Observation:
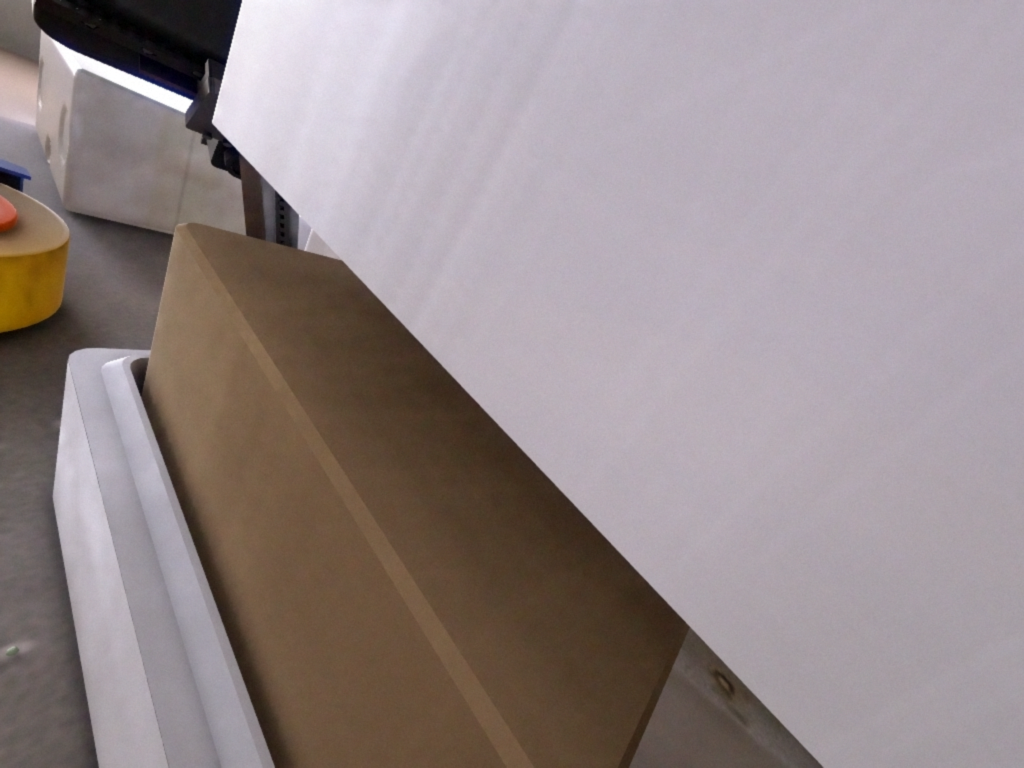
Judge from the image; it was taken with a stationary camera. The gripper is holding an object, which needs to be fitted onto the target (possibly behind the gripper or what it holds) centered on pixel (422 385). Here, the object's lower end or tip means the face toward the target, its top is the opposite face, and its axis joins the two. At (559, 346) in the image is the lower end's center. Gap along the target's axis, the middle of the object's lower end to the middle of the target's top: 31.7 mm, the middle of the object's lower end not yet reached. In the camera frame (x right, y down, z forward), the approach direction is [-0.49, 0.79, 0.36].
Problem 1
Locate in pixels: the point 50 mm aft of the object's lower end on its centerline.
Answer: (670, 181)
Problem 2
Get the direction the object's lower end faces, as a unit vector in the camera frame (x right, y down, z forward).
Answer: [-0.51, 0.79, 0.34]
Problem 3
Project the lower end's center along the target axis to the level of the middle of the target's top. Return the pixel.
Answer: (506, 428)
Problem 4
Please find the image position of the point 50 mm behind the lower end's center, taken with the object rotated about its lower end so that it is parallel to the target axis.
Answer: (668, 179)
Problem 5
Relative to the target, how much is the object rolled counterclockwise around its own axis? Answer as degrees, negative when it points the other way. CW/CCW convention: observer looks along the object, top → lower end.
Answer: 0
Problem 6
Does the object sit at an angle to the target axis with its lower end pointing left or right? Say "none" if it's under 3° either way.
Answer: none
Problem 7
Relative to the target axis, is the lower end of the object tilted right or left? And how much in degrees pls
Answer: left, 1°
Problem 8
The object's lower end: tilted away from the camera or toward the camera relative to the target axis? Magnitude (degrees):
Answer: toward, 1°
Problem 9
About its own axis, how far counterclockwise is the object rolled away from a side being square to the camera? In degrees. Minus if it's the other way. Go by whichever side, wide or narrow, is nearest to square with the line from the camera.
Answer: -26
